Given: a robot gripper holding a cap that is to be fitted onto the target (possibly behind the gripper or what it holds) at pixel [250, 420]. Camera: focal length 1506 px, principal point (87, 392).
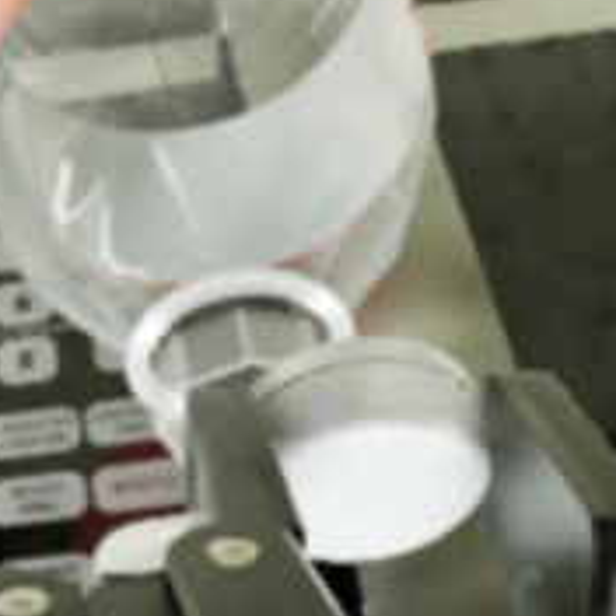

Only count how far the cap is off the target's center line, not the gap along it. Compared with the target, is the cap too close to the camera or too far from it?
Too close

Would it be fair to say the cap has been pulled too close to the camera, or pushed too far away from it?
pulled

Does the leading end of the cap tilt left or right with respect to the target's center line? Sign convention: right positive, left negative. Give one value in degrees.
1

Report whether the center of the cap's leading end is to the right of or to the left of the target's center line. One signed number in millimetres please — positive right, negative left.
12
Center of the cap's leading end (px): (351, 415)
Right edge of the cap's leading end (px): (475, 390)
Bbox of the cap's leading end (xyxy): [231, 332, 472, 487]
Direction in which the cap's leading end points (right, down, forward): [-0.06, -0.77, 0.64]
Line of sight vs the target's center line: 53°
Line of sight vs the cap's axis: 53°
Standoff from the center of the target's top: 5 mm
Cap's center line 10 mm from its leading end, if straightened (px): (369, 485)
